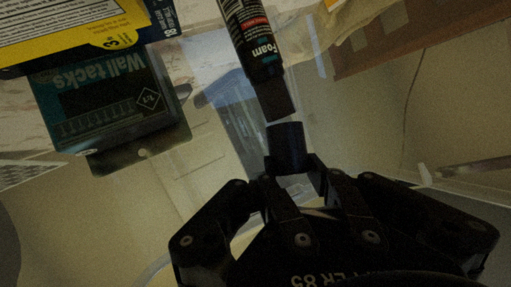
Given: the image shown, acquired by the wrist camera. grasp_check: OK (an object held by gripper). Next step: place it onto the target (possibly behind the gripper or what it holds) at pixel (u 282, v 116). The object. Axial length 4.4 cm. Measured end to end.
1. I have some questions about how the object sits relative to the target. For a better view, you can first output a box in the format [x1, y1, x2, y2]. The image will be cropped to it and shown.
[210, 80, 330, 200]
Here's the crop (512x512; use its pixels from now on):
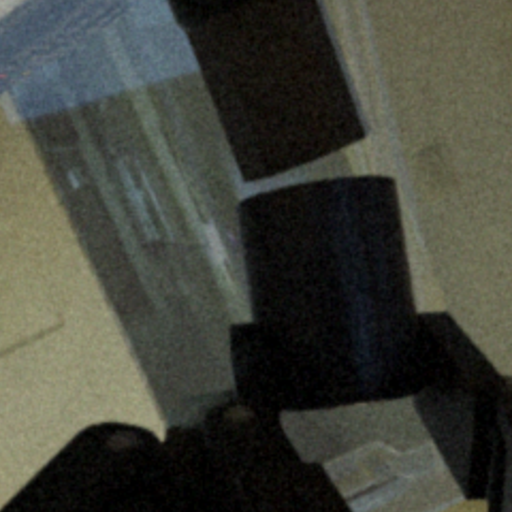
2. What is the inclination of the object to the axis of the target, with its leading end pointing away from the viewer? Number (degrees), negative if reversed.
16
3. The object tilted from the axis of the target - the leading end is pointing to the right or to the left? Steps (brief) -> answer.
Leading end at x=314, y=194
30 mm back along its center line: x=335, y=333
If it were straight, that would be at x=362, y=321
The difference has a component of 28.6 px to the left
At about 4.69 px/mm, that's 28.6 / 4.69 = 6.1 mm
Its tail end leans asin(6.1 / 30) = 12° that way, so its leading end points to the right
=> right
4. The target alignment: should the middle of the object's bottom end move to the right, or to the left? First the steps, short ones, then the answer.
Leading end at x=314, y=194, target at x=307, y=157
Gap along the axis ≈ 8.0 mm
Pushed straight on, it lands at x=300, y=160
Its miss has a component of 7.7 px to the left
Scale that way ≈ 4.77 px/mm
Offset = 7.7 / 4.77 = 1.6 mm
=> right
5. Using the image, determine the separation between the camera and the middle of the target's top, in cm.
17.2 cm
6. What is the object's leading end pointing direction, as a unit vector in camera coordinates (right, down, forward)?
[-0.14, -0.99, 0.08]
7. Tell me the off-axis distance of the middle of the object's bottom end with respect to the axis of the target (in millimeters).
1.6 mm
